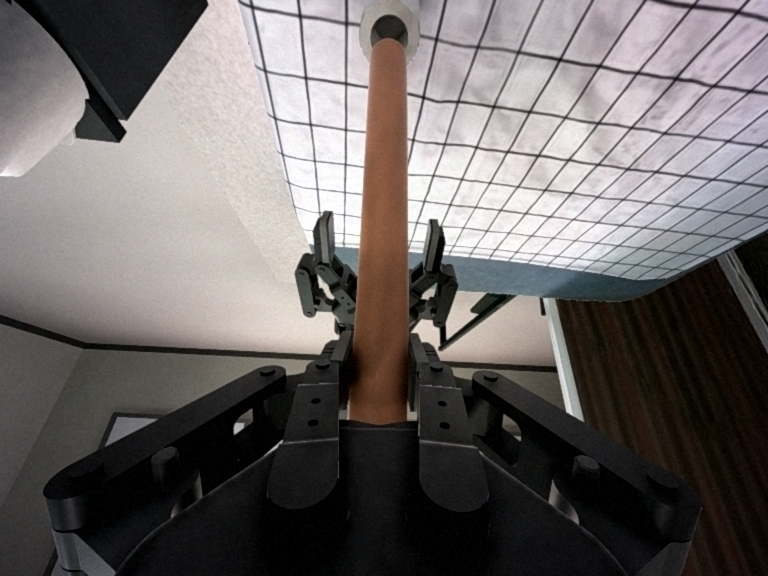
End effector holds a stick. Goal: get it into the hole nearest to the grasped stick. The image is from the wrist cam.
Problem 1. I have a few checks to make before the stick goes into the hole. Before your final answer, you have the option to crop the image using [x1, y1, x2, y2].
[280, 0, 480, 200]
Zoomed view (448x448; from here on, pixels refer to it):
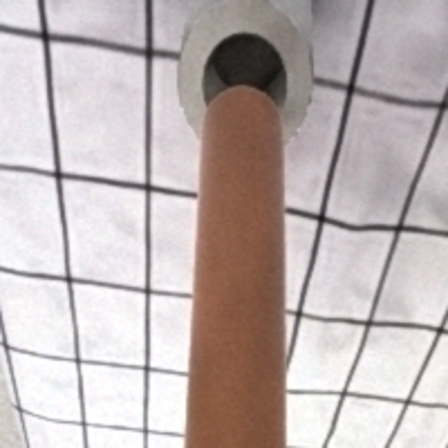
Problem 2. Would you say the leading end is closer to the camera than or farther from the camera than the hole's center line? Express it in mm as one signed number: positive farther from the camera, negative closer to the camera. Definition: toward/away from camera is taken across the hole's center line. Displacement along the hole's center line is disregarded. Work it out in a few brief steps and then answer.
Leading end at [242, 130], hole at [244, 87]
Gap along the axis ≈ 17.1 mm
Pushed straight in, it lands at [244, 102]
Its miss has a component of 14.7 px farther from the camera
Scale that way ≈ 3.74 px/mm
Offset = 14.7 / 3.74 = 3.9 mm
=> +3.9
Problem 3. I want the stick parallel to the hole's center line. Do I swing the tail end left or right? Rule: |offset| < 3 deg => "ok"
ok
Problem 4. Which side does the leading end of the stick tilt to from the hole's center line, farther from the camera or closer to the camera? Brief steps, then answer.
Leading end at [242, 130]
50 mm back along its center line: [238, 248]
If it were straight, that would be at [236, 225]
The difference has a component of 23.5 px farther from the camera
At about 3.57 px/mm, that's 23.5 / 3.57 = 6.6 mm
Its tail end leans asin(6.6 / 50) = 8° that way, so its leading end points closer to the camera
=> closer
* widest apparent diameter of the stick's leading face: 89 px
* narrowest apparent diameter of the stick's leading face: 82 px
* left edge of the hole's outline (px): [202, 82]
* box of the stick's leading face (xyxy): [201, 83, 283, 171]
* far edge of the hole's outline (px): [241, 136]
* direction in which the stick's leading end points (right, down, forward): [0.03, -0.94, 0.33]
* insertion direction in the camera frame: [0.04, -0.89, 0.46]
